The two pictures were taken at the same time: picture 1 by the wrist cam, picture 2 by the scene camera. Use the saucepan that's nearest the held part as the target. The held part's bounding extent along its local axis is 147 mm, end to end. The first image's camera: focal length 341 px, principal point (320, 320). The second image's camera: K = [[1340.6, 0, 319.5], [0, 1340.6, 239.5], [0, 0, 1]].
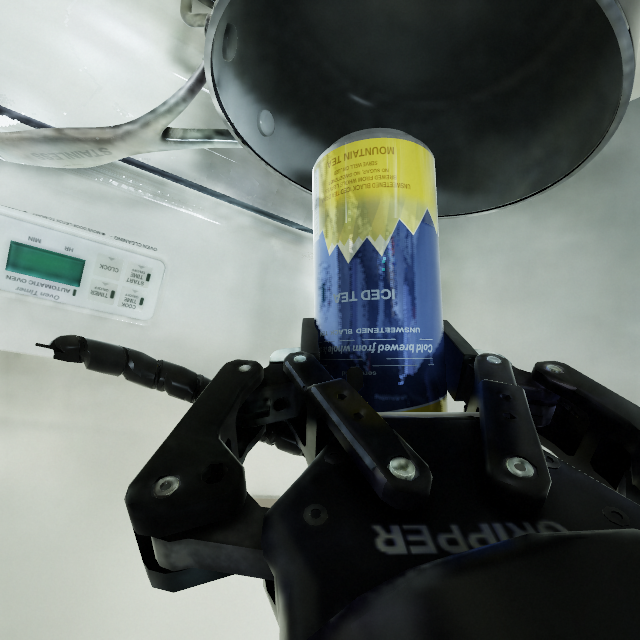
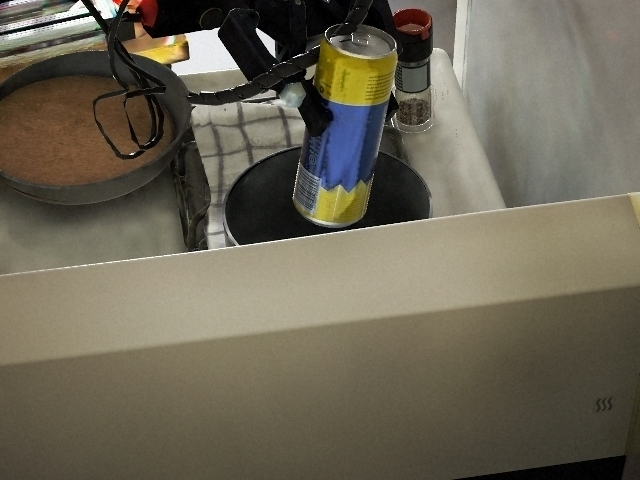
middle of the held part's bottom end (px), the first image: (371, 159)
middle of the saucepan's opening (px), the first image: (391, 138)
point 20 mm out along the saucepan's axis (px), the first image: (382, 179)
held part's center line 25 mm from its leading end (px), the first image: (373, 208)
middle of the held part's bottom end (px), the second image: (328, 211)
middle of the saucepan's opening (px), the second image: (327, 206)
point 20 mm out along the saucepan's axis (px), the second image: (326, 186)
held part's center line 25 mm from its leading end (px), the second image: (333, 184)
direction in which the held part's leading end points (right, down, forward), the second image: [-0.16, 0.82, 0.55]
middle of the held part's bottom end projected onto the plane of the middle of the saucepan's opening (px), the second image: (328, 216)
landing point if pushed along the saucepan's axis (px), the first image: (373, 148)
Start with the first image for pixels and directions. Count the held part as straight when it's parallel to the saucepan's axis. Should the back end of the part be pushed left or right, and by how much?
Left, 13°
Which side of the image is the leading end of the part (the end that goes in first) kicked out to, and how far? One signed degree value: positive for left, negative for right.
13°
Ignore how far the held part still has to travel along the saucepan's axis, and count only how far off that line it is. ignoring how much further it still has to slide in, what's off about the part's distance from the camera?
it's too far
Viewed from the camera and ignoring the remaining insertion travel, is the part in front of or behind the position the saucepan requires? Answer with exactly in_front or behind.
behind
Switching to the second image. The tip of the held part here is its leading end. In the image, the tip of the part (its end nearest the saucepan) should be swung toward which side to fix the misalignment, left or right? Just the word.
right
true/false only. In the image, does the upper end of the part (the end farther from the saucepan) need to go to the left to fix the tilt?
true
